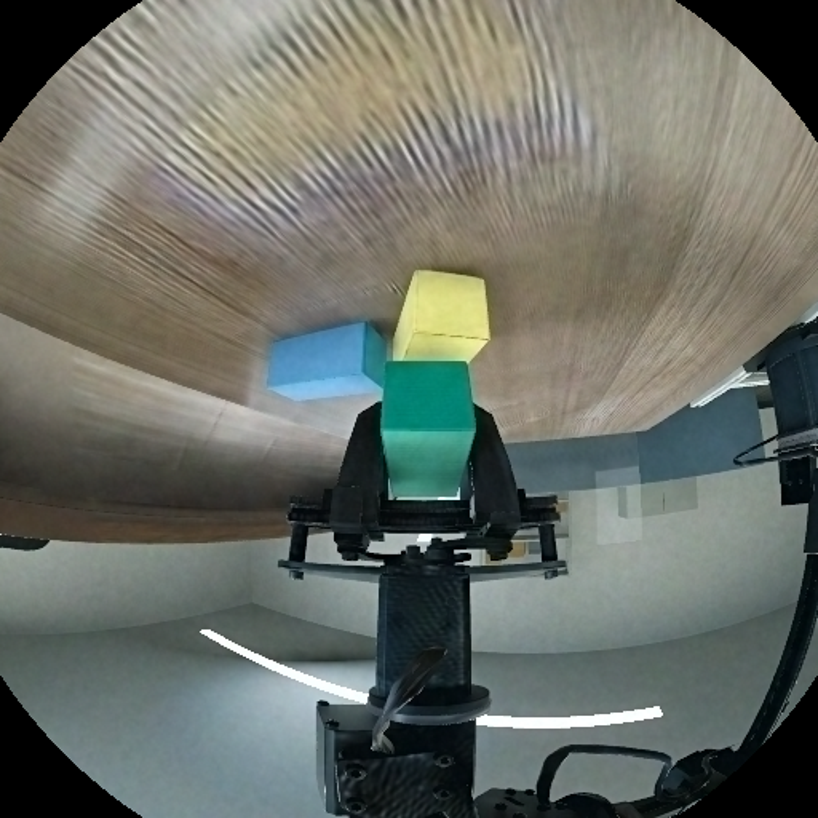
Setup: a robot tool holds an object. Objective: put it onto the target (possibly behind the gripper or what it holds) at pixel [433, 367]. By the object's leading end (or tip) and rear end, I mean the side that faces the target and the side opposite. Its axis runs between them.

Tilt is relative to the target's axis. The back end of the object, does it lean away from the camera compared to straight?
No
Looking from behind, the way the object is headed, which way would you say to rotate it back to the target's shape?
Clockwise.
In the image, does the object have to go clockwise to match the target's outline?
Yes.
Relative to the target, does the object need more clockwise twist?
Yes.
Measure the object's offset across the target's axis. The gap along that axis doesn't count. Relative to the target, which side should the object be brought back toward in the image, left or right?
Right
